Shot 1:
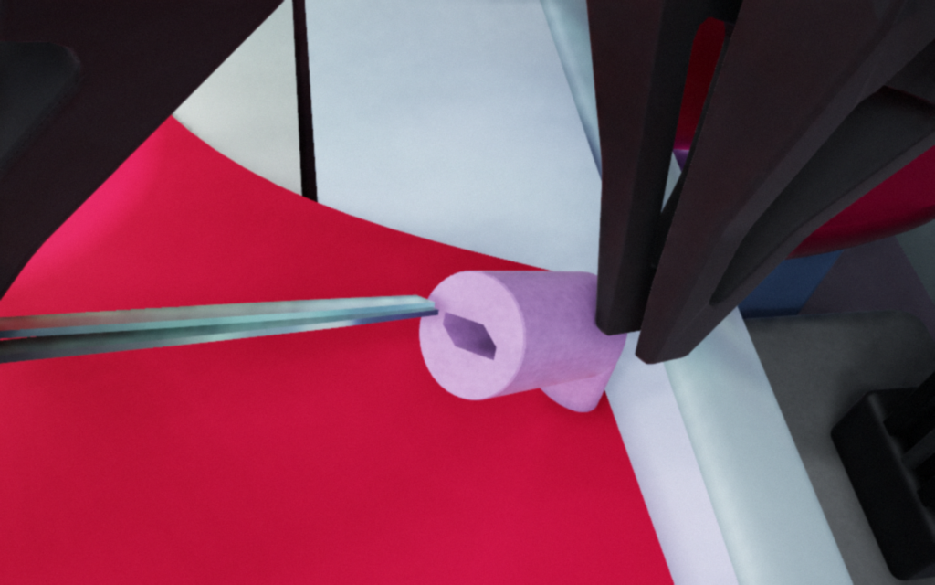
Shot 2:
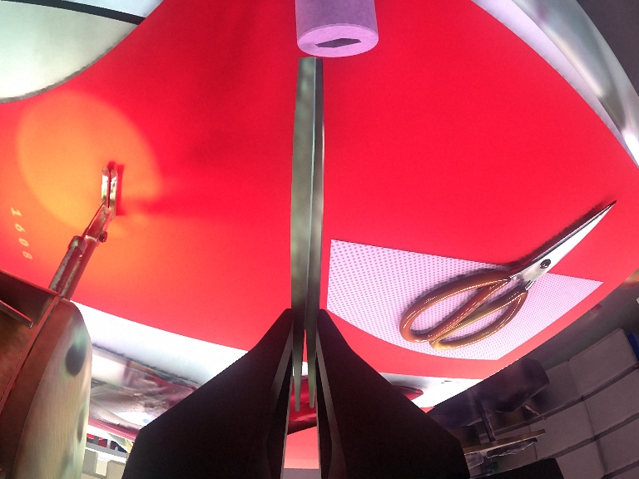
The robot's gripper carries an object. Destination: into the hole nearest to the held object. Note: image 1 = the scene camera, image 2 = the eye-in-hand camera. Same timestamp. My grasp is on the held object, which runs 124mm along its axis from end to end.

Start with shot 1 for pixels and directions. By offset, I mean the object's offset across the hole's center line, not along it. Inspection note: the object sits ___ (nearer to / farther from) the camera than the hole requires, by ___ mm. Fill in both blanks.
Farther from, 5.3 mm
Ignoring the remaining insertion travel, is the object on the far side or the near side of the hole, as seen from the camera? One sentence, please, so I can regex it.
It is on the far side.
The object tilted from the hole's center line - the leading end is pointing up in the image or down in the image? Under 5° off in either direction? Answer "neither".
neither
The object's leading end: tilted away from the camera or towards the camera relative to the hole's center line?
Towards
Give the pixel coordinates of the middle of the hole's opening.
[469, 335]
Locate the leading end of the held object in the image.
[428, 304]
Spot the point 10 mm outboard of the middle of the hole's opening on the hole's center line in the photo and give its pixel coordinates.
[434, 339]
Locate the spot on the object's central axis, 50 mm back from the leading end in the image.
[160, 326]
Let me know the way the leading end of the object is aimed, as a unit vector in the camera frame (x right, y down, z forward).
[0.69, -0.05, 0.72]
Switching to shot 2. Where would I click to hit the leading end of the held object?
[310, 57]
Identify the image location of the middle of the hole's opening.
[338, 43]
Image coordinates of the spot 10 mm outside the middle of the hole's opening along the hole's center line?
[340, 74]
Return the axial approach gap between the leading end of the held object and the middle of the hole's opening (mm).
4.4 mm
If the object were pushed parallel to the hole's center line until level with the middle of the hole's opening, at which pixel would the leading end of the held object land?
[309, 43]
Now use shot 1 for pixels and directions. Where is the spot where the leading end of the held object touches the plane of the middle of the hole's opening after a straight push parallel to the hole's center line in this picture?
[443, 304]
